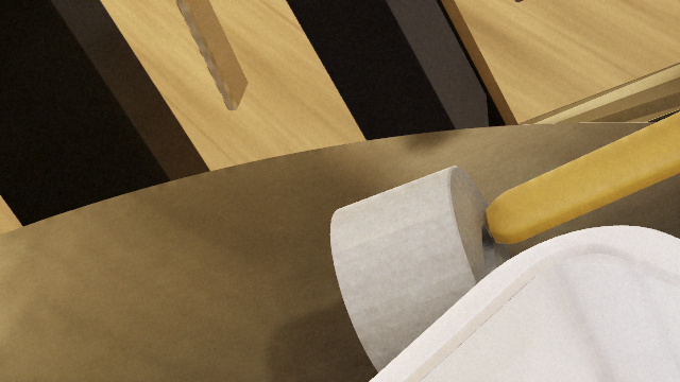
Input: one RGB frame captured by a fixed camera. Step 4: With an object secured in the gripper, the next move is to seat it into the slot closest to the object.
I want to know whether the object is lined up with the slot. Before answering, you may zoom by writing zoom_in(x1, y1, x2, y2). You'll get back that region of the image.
zoom_in(380, 82, 680, 382)
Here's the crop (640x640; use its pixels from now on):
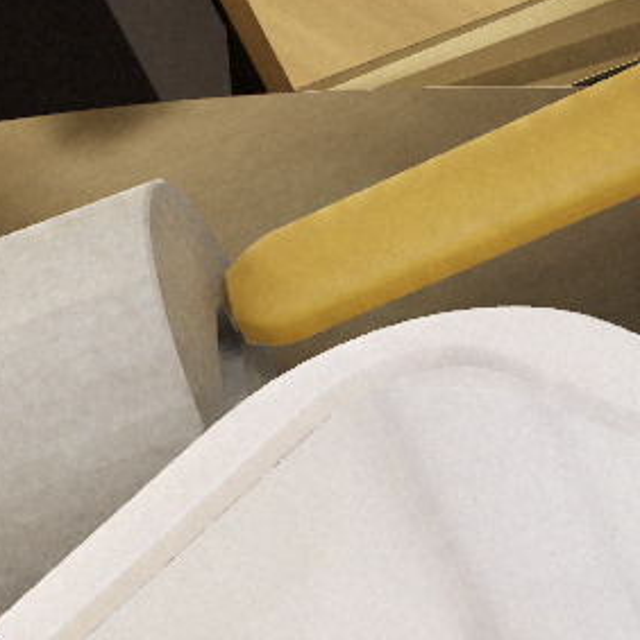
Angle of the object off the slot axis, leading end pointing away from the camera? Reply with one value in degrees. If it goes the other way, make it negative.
-3.5
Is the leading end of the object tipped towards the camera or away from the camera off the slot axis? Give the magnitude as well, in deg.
Towards, 3.5°
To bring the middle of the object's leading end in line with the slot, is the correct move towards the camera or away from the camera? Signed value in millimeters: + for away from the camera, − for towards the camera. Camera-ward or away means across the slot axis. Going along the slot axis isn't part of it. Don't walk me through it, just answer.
-7
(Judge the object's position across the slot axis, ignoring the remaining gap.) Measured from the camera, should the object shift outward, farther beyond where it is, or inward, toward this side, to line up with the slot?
Inward
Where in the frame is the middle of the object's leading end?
(236, 307)
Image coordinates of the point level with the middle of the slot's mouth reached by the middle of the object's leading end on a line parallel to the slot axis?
(222, 312)
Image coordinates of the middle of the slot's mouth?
(233, 374)
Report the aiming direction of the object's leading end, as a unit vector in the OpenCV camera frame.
[-0.90, 0.38, 0.21]
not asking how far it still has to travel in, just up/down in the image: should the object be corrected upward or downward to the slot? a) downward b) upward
a
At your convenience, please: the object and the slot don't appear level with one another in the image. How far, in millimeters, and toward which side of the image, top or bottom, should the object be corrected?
Toward the bottom, 8 mm
